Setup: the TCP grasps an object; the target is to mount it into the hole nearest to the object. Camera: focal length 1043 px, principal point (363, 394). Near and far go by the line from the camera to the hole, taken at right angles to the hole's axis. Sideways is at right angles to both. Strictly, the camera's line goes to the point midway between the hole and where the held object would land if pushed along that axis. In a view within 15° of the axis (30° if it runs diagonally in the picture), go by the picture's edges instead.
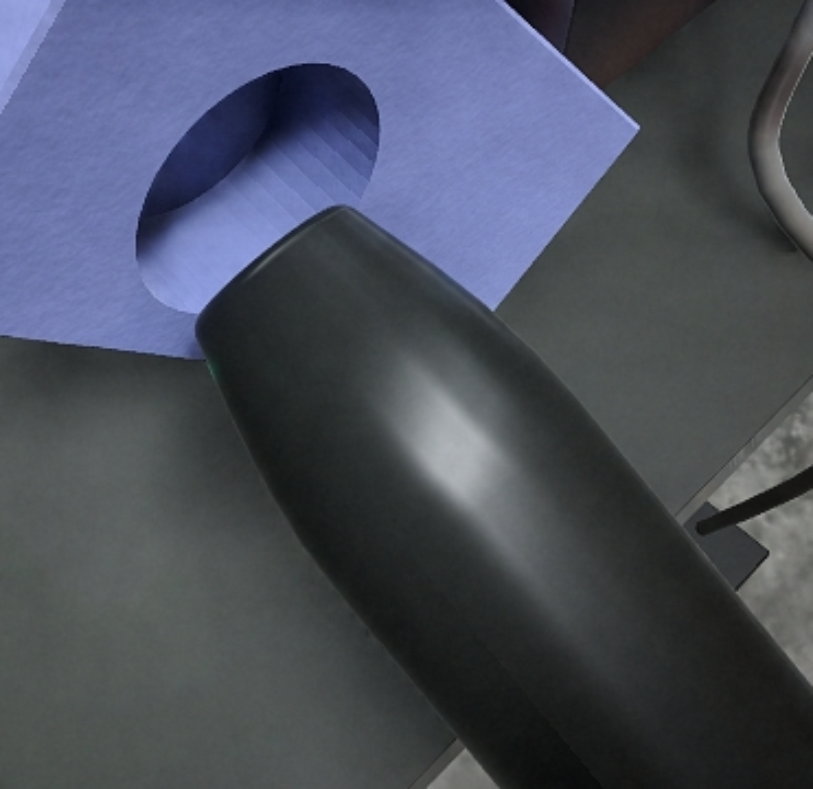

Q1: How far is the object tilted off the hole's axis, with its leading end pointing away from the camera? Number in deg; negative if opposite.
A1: -27
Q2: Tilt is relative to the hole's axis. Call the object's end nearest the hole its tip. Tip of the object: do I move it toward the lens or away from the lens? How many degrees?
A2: Away from the lens, 27°
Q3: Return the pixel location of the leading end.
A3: (265, 262)
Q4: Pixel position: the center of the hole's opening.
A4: (265, 197)
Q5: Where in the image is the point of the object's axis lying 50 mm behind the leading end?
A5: (517, 568)
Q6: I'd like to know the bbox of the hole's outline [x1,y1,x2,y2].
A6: [135, 63, 380, 313]
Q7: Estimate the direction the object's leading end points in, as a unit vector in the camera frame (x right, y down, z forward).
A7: [-0.63, -0.77, -0.05]
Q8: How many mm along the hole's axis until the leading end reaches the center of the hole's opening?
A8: 7.7 mm
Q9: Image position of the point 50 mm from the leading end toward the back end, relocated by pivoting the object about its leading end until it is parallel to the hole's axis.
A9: (545, 552)
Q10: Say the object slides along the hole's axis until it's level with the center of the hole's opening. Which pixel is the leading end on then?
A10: (230, 225)
